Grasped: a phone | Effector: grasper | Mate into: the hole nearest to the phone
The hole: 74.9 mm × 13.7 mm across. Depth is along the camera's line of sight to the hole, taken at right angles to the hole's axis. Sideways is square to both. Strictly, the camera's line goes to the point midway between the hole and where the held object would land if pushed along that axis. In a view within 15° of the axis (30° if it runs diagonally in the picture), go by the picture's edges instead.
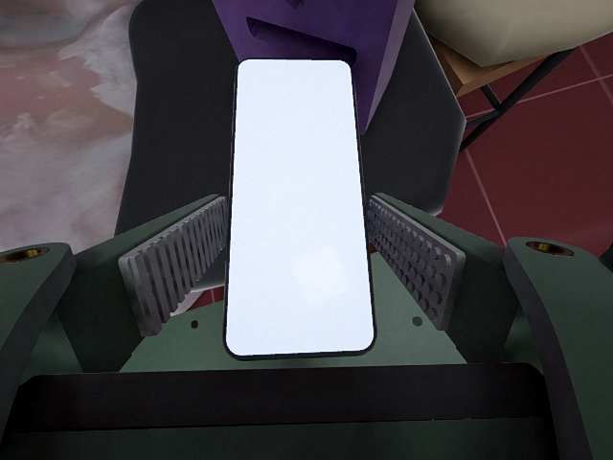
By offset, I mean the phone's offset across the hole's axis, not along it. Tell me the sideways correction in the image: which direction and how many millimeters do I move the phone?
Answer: Left, 2.6 mm
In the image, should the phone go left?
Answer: Yes
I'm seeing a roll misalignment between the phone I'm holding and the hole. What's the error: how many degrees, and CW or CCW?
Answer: 7° CW
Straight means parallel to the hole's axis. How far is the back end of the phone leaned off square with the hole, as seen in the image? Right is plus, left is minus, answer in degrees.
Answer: 21°
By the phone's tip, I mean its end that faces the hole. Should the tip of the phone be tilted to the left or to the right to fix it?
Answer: The tip should be tilted to the right.
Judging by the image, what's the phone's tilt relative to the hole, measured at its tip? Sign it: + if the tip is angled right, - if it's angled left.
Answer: -21°
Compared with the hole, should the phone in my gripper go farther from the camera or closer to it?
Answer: It should go farther from the camera.
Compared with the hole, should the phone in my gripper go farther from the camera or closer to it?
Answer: It should go farther from the camera.
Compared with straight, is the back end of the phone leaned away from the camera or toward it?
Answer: Toward the camera
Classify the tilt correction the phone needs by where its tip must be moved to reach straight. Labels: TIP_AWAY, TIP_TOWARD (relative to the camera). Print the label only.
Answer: TIP_TOWARD
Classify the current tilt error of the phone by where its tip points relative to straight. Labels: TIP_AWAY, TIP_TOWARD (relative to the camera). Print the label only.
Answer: TIP_AWAY
